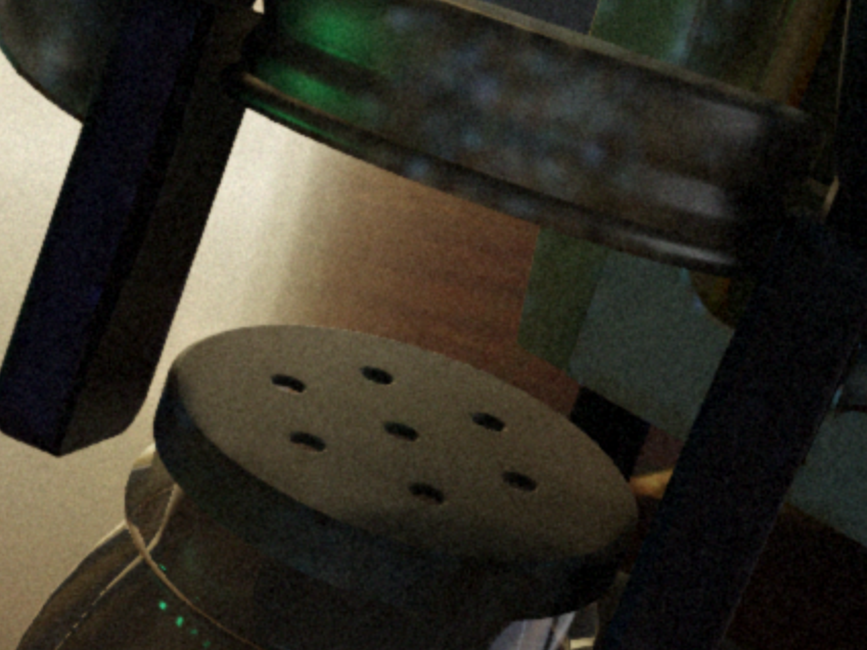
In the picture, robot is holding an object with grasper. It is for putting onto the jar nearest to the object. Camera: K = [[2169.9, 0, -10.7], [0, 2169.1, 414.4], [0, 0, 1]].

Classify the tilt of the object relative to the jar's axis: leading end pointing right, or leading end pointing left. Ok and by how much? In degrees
left, 3°
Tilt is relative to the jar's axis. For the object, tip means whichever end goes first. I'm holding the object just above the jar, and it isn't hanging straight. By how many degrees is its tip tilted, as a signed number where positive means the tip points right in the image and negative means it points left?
-3°
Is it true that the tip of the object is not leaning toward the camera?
No
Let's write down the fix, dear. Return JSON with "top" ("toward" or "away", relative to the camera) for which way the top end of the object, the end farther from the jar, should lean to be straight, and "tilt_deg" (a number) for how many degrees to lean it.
{"top": "toward", "tilt_deg": 11}
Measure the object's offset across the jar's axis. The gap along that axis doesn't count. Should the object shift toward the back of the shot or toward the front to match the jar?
Toward the back
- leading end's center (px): [486, 175]
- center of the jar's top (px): [404, 430]
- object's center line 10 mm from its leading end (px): [533, 53]
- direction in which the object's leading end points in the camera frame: [-0.30, 0.92, 0.26]
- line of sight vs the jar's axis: 68°
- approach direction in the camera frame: [-0.21, 0.88, 0.42]
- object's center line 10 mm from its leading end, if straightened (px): [526, 54]
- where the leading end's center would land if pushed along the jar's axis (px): [400, 440]
